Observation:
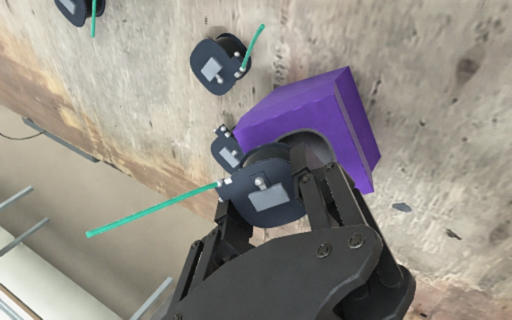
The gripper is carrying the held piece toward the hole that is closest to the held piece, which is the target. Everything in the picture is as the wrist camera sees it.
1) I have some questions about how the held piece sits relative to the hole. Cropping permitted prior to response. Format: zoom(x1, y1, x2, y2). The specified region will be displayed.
zoom(210, 50, 420, 260)
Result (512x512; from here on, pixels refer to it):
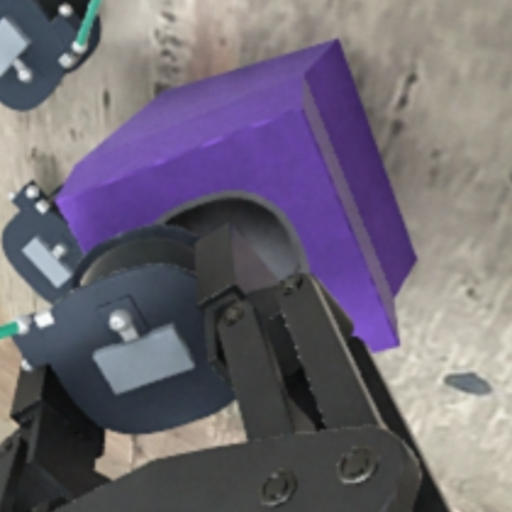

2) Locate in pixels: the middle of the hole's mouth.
[225, 265]

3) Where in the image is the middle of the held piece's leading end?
[153, 295]

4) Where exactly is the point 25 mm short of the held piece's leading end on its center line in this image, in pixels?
[142, 367]

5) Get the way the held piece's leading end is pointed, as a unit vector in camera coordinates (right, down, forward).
[0.12, -0.49, 0.86]

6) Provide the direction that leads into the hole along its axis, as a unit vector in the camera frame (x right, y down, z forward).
[0.19, -0.50, 0.84]

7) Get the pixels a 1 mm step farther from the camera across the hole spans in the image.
3.8

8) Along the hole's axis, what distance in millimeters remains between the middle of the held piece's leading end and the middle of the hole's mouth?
22 mm

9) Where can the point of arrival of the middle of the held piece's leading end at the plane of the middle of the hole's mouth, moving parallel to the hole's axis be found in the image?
[168, 243]

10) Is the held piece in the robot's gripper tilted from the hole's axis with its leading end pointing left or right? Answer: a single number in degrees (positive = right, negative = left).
-4

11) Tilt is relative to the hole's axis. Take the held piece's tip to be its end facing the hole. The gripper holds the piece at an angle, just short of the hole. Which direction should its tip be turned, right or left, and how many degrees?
Right, 4 degrees

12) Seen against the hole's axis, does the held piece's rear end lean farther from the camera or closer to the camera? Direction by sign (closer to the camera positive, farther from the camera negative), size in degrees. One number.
2

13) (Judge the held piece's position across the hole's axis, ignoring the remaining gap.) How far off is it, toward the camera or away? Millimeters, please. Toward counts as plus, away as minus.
+2 mm

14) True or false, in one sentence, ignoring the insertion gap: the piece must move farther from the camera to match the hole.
True, it must move farther from the camera.
